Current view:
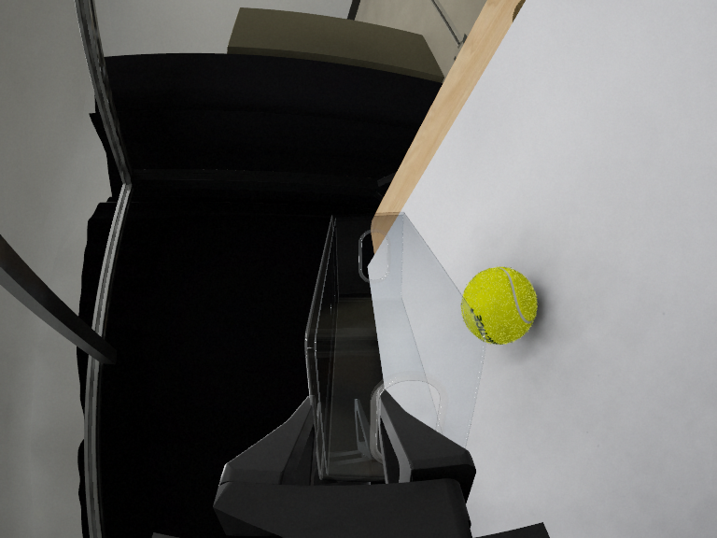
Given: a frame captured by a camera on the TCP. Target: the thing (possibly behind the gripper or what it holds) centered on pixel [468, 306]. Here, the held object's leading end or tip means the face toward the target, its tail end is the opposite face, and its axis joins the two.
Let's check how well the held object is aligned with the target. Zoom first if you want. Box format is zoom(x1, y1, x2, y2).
zoom(270, 98, 710, 538)
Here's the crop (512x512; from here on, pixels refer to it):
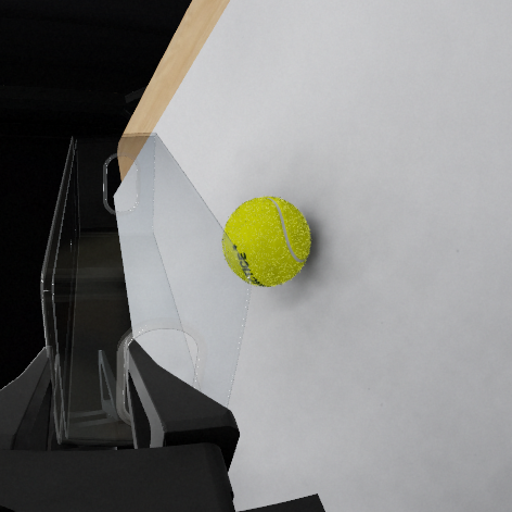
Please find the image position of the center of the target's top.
[230, 242]
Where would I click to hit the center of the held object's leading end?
[179, 243]
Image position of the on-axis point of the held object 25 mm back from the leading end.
[141, 244]
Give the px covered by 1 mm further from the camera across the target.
0.8
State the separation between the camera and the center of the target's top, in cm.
30.7 cm
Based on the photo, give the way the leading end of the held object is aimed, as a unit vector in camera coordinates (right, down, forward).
[1.00, -0.02, 0.02]
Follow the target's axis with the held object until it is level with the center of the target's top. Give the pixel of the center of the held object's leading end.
[234, 241]
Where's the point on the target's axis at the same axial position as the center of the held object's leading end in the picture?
[177, 244]
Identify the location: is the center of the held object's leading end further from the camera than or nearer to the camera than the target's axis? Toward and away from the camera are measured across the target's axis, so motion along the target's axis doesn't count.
Nearer
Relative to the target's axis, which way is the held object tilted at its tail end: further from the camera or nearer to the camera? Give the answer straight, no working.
Further
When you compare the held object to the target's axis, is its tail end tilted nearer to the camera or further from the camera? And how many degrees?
16 degrees further
